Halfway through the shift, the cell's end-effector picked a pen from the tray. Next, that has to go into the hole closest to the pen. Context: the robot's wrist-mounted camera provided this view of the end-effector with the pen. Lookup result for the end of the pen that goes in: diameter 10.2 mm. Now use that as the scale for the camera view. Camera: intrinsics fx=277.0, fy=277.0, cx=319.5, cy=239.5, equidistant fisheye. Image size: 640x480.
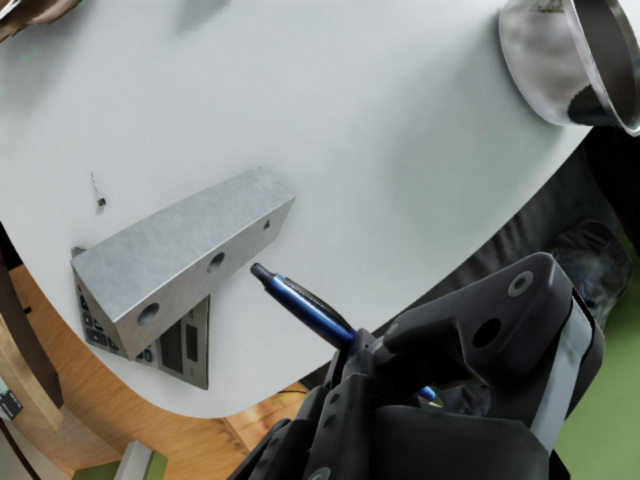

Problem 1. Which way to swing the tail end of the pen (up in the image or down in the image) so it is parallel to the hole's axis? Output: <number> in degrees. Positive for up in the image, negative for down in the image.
1
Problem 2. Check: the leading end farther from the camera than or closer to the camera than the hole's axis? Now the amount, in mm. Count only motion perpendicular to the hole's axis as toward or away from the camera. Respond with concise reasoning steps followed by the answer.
Leading end at (252, 265), hole at (215, 262)
Gap along the axis ≈ 13.2 mm
Pushed straight in, it lands at (230, 248)
Its miss has a component of 2.5 px farther from the camera
Scale that way ≈ 0.74 px/mm
Offset = 2.5 / 0.74 = 3.4 mm
Answer: Farther, 3.4 mm
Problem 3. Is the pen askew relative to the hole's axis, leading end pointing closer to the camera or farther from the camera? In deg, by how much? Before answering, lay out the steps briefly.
If it were straight, the pen would be seen about 76° from end-on
It's seen about 89° from end-on
Its tail end leans 89 - 76 = 13° farther from the camera, so its leading end points closer to the camera
Answer: Closer, 13°
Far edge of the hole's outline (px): (219, 265)
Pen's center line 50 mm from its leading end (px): (334, 330)
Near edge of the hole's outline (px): (211, 259)
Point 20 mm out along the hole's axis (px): (248, 290)
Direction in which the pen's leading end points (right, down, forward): [-0.76, -0.64, -0.11]
